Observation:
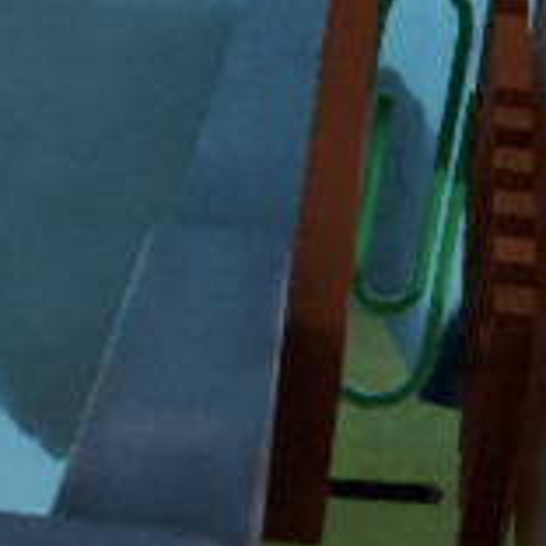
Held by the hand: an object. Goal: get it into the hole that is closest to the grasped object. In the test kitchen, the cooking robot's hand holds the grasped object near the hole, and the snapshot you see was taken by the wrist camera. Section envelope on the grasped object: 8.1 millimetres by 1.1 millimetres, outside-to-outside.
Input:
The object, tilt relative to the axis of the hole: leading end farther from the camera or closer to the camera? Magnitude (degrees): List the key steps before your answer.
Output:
If it were straight, the object would be seen about 66° from end-on
It's seen about 69° from end-on
Its tail end leans 69 - 66 = 3° farther from the camera, so its leading end points closer to the camera
So: 3 degrees closer

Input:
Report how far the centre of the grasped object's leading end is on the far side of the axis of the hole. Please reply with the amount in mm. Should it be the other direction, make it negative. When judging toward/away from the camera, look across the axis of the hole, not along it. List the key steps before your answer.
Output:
Leading end at [363, 409], hole at [356, 489]
Gap along the axis ≈ 1.5 mm
Pushed straight in, it lands at [361, 430]
Its miss has a component of 58.7 px farther from the camera
Scale that way ≈ 7.03 px/mm
Offset = 58.7 / 7.03 = 8.3 mm
So: +8.3

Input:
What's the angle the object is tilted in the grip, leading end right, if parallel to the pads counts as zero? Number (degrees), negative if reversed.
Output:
-4

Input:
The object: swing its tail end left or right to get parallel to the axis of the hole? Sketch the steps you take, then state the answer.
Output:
Leading end at [363, 409]
20 mm back along its center line: [416, 115]
If it were straight, that would be at [388, 116]
The difference has a component of 27.8 px right
At about 15.7 px/mm, that's 27.8 / 15.7 = 1.8 mm
Its tail end leans asin(1.8 / 20) = 5° that way, so its leading end points left
So: Left

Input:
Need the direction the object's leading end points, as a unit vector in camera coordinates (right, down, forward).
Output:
[-0.17, 0.97, 0.15]

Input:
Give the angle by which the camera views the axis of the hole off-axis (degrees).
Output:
64

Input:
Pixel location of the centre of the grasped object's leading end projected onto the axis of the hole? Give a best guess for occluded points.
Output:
[358, 466]
